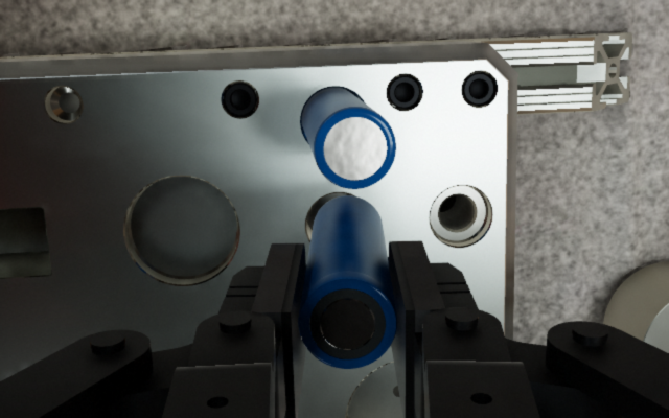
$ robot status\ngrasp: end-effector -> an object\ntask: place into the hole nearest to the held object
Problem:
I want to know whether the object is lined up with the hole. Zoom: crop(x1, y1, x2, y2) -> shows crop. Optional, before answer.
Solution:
crop(200, 90, 450, 340)
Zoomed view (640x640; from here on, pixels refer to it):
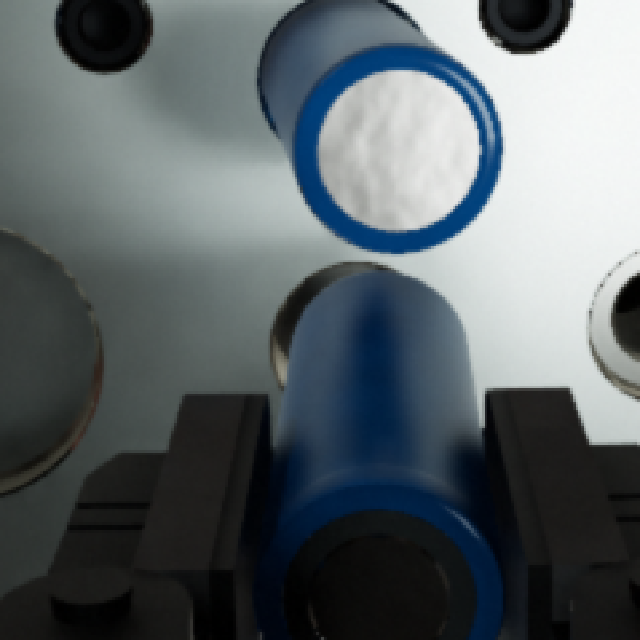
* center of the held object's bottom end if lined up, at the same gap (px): (374, 391)
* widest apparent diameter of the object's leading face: 178 px
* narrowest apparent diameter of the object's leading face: 170 px
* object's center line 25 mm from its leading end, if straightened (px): (410, 424)

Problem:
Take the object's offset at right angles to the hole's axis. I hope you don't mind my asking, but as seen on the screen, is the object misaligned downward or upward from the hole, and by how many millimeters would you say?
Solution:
Upward, 3.9 mm

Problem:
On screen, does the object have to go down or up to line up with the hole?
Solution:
Down

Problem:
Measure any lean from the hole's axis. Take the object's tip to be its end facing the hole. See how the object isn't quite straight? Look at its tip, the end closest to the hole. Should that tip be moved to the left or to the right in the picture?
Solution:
Left

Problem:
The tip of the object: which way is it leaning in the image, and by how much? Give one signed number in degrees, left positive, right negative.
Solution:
-6°
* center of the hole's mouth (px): (356, 346)
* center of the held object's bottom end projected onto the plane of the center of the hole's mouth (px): (360, 312)
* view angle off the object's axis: 16 degrees
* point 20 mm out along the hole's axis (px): (375, 394)
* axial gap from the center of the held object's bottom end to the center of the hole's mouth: 18.9 mm
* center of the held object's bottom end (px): (379, 354)

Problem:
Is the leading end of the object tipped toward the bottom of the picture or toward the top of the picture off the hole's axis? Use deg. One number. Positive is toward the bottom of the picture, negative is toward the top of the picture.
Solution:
-1
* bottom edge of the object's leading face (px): (379, 439)
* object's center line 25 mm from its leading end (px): (379, 431)
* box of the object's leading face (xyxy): [290, 268, 468, 439]
